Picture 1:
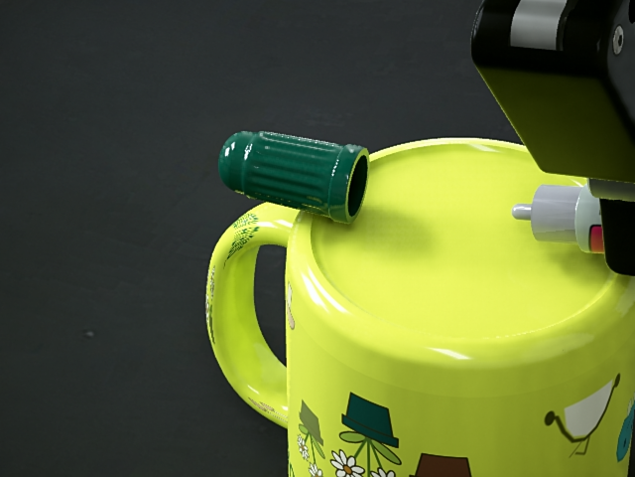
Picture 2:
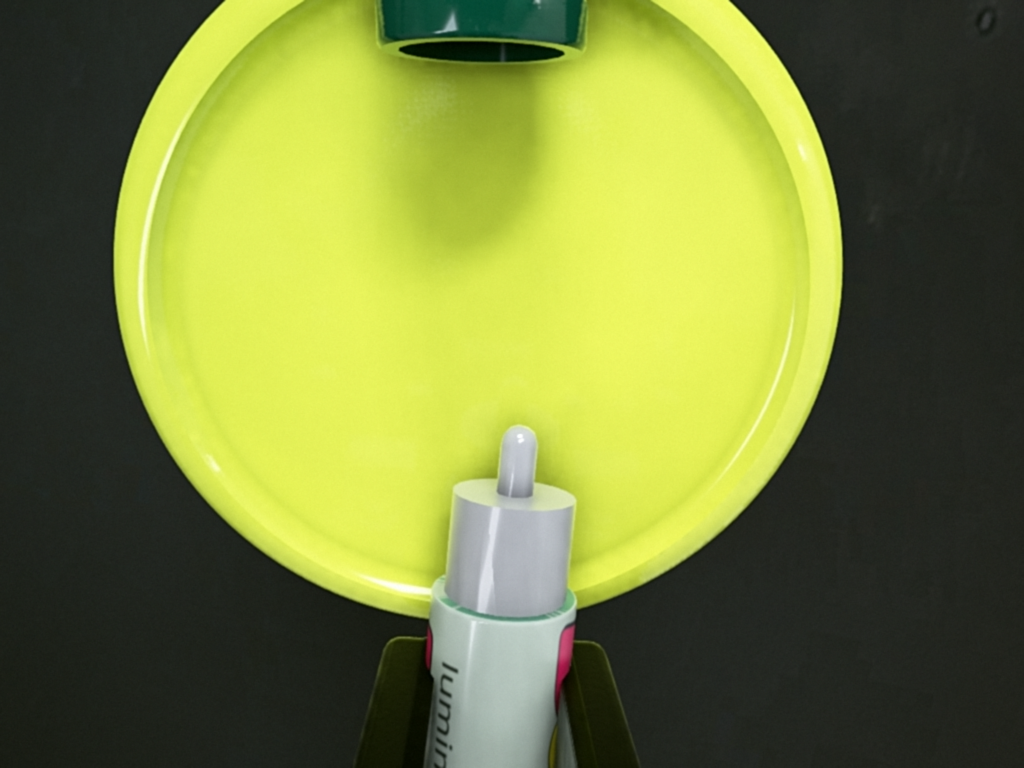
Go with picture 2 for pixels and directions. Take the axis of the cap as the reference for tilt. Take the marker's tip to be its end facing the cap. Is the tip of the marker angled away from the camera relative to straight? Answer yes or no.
yes
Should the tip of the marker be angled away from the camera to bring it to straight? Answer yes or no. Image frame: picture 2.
no
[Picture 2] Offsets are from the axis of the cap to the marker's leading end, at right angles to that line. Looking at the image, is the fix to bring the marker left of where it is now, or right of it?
The fix is to bring it left.
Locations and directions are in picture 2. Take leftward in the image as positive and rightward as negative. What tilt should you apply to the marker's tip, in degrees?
4.2°
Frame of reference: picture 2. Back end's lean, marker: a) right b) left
b
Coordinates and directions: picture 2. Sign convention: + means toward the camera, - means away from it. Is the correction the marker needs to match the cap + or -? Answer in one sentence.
The correction is +.
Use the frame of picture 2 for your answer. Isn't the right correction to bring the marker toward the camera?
Yes
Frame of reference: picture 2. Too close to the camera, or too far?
Too far.
